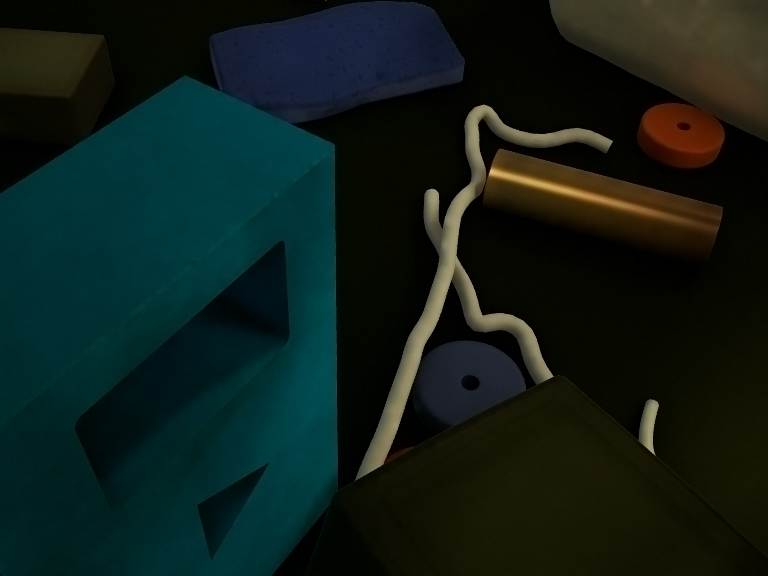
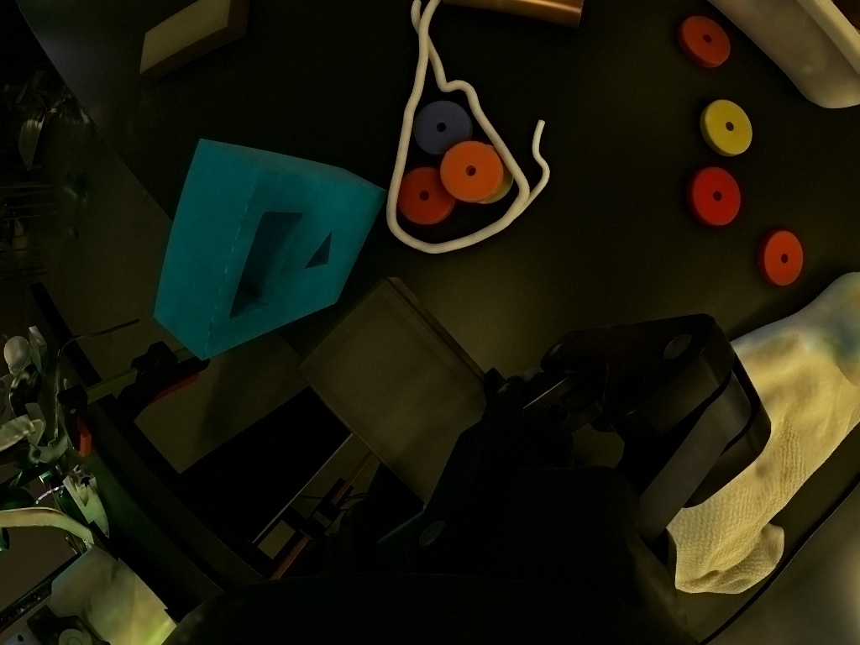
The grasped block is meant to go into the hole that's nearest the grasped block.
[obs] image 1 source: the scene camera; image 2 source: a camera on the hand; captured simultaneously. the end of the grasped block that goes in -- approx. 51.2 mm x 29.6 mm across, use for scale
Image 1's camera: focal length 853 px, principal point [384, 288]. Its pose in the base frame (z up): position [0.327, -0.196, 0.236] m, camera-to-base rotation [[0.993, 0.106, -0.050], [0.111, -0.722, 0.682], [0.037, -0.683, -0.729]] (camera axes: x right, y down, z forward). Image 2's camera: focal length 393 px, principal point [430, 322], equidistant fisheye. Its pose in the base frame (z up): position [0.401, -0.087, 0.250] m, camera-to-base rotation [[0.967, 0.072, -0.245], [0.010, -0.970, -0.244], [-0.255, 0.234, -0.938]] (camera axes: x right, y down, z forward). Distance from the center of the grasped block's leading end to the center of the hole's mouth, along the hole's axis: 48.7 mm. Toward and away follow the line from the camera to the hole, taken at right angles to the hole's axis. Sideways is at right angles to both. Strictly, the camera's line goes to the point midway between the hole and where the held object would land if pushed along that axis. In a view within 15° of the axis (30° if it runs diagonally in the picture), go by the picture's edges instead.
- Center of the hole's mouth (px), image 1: [199, 374]
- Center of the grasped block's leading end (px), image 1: [430, 478]
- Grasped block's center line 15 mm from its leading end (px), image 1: [493, 548]
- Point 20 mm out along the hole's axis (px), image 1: [283, 427]
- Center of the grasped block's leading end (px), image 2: [345, 317]
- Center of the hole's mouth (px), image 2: [265, 264]
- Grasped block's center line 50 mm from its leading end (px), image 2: [429, 410]
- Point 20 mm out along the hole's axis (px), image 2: [298, 285]
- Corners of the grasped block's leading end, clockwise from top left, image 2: [290, 364], [383, 274], [397, 275], [317, 351]
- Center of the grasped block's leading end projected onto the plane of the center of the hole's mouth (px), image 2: [258, 260]
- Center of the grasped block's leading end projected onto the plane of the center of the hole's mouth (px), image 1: [206, 341]

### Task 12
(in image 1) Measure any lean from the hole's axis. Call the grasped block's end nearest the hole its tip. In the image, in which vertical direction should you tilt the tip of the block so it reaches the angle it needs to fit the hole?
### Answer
Down

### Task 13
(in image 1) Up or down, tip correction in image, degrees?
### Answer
Down 16°

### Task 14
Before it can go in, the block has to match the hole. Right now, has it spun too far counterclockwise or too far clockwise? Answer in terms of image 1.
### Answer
clockwise

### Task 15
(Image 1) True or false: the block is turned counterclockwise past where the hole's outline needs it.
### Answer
False

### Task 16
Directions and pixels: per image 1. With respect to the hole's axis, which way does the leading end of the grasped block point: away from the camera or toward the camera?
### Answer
Away

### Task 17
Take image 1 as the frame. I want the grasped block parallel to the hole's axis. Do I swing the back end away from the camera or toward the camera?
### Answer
Away

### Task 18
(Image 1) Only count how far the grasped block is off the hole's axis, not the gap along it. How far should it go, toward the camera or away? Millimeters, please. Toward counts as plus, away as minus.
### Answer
-4.6 mm

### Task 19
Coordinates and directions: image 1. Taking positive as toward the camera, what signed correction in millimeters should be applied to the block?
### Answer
-4.6 mm
